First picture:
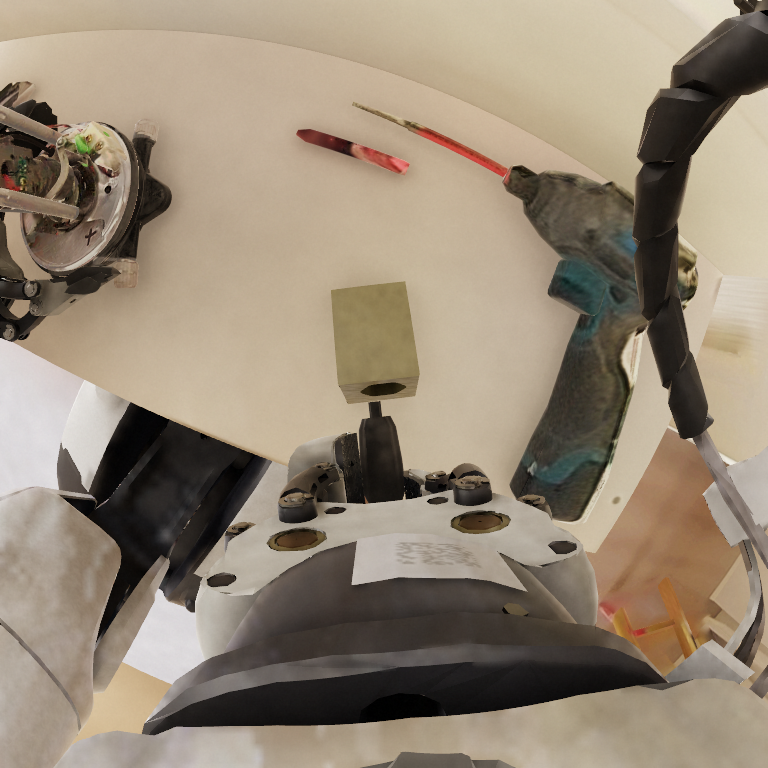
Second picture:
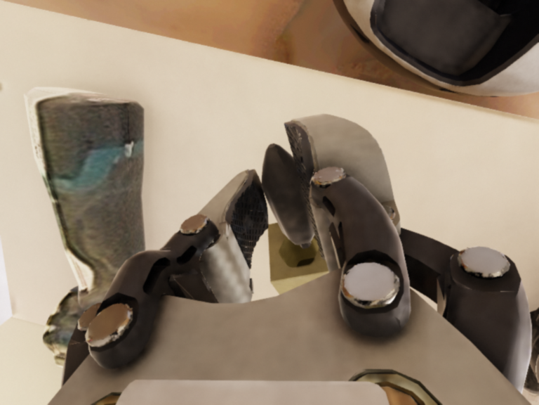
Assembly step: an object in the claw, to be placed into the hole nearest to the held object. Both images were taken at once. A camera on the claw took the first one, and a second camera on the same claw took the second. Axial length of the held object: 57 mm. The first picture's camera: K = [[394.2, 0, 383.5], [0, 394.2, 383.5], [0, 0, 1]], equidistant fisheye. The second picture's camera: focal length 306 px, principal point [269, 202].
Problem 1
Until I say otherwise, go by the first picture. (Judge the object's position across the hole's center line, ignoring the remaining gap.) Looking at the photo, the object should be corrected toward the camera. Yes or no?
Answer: No
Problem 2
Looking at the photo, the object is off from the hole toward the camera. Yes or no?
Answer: Yes
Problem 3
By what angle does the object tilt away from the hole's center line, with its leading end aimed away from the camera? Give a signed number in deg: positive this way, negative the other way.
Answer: -11.9
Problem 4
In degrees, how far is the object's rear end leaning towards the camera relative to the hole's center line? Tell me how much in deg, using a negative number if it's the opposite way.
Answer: -11.9
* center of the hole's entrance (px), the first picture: [383, 389]
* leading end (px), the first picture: [374, 401]
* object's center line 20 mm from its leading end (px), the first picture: [379, 446]
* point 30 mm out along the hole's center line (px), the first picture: [391, 454]
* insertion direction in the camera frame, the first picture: [-0.11, -0.95, 0.29]
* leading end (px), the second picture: [305, 244]
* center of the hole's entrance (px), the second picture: [298, 248]
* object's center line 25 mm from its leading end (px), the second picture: [292, 207]
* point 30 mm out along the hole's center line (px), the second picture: [283, 216]
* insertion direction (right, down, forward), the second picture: [0.30, 0.59, 0.75]
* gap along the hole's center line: 5.6 mm
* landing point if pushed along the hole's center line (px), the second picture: [307, 249]
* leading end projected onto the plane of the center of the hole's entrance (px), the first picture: [372, 389]
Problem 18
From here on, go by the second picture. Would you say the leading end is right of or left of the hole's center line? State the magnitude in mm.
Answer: 4.1 mm right
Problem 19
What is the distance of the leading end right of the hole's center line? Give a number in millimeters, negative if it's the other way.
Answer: 4.1
